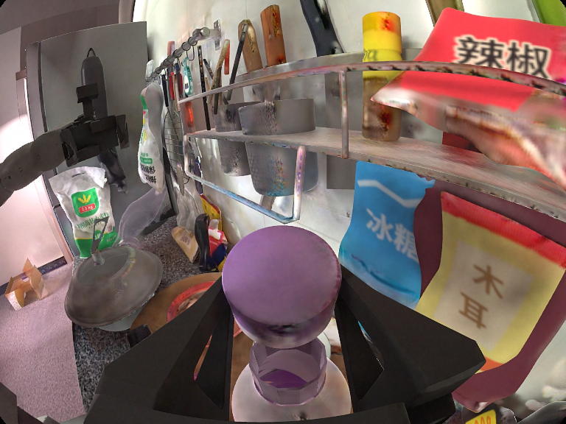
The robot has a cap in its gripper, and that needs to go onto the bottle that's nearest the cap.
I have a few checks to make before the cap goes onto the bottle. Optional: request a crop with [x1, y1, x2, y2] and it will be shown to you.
[150, 170, 390, 410]
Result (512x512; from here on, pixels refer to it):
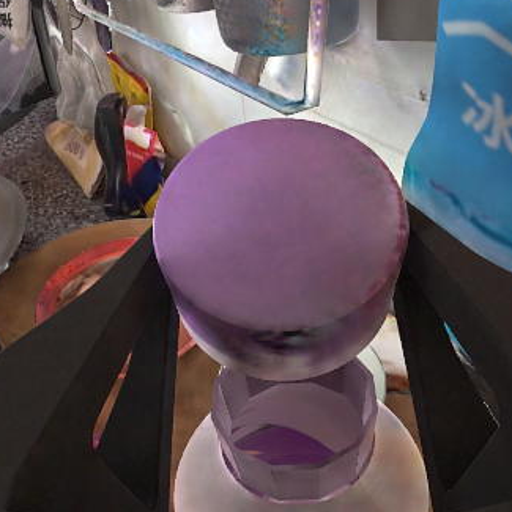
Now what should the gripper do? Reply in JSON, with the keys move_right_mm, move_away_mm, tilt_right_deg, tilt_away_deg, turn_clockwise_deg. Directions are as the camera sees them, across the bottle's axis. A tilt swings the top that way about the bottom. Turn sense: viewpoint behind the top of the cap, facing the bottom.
{"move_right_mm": -0.2, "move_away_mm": -12.1, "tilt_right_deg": -1, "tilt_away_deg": 18, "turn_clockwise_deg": 0}
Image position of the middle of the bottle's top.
(293, 397)
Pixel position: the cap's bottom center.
(283, 275)
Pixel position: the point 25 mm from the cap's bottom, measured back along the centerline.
(280, 218)
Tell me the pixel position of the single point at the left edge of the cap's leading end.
(174, 281)
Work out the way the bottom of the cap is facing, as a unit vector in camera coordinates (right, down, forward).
[0.02, 0.72, 0.70]
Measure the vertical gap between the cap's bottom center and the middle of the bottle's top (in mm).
34.7 mm
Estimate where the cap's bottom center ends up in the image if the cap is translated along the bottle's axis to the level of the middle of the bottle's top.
(291, 360)
